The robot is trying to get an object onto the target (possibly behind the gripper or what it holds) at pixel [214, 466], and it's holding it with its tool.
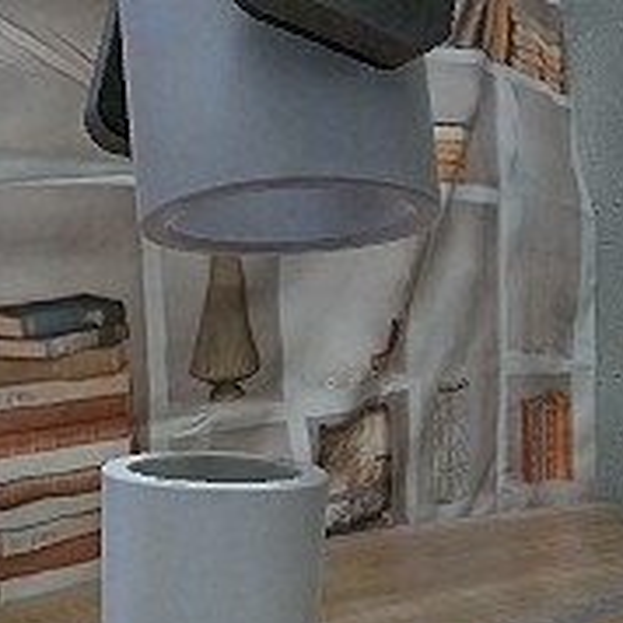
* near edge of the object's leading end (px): [295, 181]
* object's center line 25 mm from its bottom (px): [271, 35]
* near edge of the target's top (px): [209, 486]
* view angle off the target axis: 81 deg
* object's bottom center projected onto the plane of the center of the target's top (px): [282, 468]
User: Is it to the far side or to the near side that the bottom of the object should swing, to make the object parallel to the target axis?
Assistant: far side
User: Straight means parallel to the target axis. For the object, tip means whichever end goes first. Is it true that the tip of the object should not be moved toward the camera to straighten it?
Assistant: Yes
